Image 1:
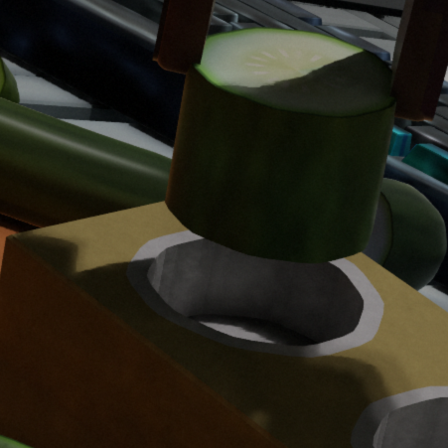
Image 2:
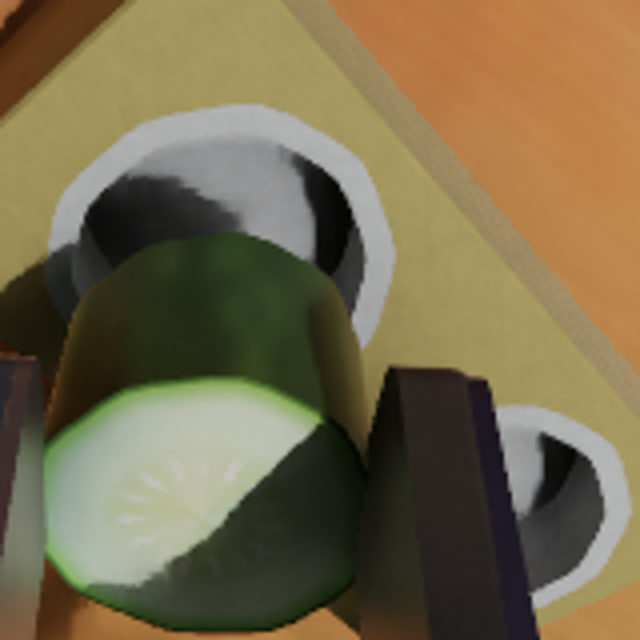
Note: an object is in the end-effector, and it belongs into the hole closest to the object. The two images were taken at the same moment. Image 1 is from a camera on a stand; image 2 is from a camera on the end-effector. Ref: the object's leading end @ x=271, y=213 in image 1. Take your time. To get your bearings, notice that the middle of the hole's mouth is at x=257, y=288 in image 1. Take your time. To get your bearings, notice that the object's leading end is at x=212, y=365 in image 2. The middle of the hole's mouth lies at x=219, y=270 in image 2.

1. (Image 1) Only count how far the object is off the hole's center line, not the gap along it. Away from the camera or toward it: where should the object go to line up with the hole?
Away from it
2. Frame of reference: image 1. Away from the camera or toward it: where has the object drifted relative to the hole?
Toward it
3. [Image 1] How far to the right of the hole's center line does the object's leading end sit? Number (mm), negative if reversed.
-0.3
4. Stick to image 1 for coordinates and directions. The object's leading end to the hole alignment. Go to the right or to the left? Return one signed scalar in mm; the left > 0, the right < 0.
-0.3
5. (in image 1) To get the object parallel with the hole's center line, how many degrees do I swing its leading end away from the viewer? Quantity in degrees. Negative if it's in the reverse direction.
1
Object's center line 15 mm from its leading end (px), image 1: x=288, y=120
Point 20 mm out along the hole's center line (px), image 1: x=282, y=169
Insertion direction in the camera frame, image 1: [-0.16, 0.87, 0.47]
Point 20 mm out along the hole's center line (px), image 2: x=216, y=380
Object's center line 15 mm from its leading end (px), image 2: x=206, y=460
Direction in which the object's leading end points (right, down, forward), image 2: [0.08, -0.61, 0.79]
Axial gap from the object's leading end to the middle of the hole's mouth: 14.0 mm
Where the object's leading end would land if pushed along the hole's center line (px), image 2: x=215, y=290
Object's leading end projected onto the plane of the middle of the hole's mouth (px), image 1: x=254, y=296
